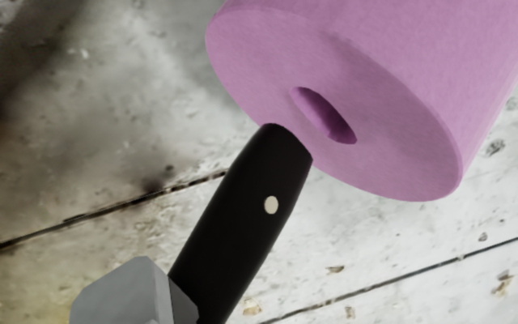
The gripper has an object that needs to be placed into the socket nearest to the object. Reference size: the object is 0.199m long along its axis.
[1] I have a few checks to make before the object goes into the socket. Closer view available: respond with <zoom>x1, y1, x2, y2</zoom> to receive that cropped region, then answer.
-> <zoom>140, 20, 430, 310</zoom>
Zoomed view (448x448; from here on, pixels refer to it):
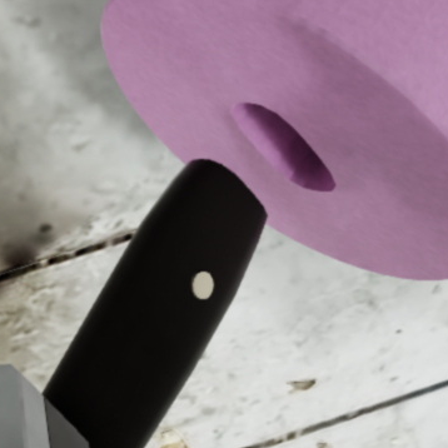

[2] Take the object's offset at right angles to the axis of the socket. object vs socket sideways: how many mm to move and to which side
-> 3 mm, right

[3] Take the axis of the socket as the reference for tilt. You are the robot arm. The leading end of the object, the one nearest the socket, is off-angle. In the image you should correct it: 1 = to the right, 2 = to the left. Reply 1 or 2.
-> 1

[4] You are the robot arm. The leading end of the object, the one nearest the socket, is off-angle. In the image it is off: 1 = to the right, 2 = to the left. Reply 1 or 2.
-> 2

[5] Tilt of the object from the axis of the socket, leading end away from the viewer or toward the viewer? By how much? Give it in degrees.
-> 10° away

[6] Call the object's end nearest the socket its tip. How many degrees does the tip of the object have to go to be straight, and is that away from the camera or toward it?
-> 10°, toward the camera

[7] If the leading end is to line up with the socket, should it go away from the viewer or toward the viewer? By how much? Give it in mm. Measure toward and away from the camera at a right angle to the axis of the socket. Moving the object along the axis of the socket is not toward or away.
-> 2 mm toward

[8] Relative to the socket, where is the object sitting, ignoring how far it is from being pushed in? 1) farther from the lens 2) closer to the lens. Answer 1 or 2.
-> 1

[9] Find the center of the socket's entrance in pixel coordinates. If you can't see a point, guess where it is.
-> (283, 148)

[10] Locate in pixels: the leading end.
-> (235, 186)

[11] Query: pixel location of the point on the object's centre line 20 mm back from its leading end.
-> (172, 286)

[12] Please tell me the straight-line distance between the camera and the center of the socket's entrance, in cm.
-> 14.7 cm

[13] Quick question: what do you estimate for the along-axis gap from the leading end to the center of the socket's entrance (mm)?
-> 9

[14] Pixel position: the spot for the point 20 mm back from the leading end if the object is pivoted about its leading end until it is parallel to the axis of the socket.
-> (163, 289)

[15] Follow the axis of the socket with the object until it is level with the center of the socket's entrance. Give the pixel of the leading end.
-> (265, 142)
